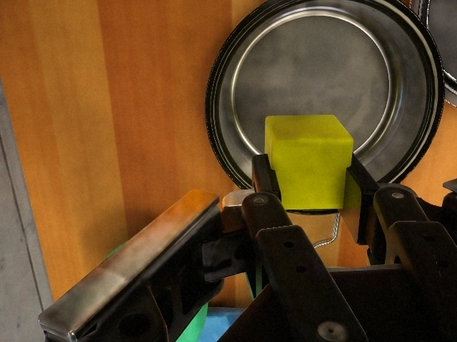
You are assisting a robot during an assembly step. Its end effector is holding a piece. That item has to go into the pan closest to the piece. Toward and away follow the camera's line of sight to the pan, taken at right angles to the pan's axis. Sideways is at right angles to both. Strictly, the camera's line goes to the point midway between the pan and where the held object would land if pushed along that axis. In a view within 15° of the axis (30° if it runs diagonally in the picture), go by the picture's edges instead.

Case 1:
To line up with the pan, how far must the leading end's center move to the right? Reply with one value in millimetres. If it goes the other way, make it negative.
16.4
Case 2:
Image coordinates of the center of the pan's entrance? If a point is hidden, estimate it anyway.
(323, 111)
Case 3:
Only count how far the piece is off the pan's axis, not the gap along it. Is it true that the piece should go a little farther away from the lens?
No
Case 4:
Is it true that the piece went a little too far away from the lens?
Yes
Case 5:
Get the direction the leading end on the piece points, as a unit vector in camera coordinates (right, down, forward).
[-0.01, -0.42, 0.91]
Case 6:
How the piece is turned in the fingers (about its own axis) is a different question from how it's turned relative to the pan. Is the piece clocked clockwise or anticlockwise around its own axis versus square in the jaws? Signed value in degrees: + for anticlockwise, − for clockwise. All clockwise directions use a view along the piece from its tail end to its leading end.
-1
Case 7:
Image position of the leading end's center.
(298, 146)
